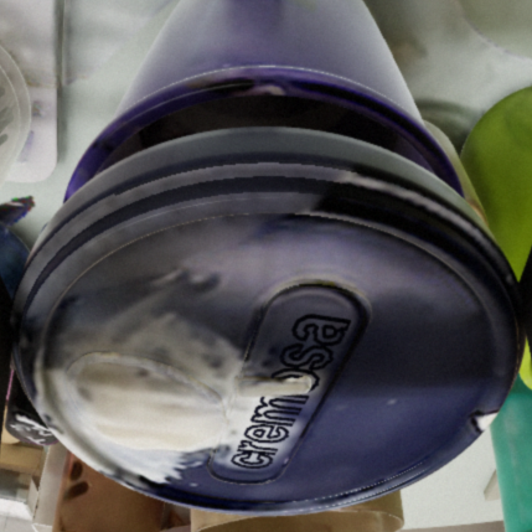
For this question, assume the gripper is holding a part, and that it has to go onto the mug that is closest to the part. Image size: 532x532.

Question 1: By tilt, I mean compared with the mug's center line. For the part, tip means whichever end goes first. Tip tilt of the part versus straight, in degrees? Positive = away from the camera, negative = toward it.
+8°

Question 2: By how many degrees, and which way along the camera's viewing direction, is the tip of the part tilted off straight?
8° away from the camera

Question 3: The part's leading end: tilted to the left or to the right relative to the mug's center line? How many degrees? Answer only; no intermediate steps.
0°
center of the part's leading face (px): (270, 361)
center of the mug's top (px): (265, 266)
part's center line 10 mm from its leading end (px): (272, 407)
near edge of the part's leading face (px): (262, 123)
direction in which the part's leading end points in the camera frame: [-0.06, -0.63, 0.78]
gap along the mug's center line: 24 mm
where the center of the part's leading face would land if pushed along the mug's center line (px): (266, 264)
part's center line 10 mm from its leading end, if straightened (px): (272, 411)
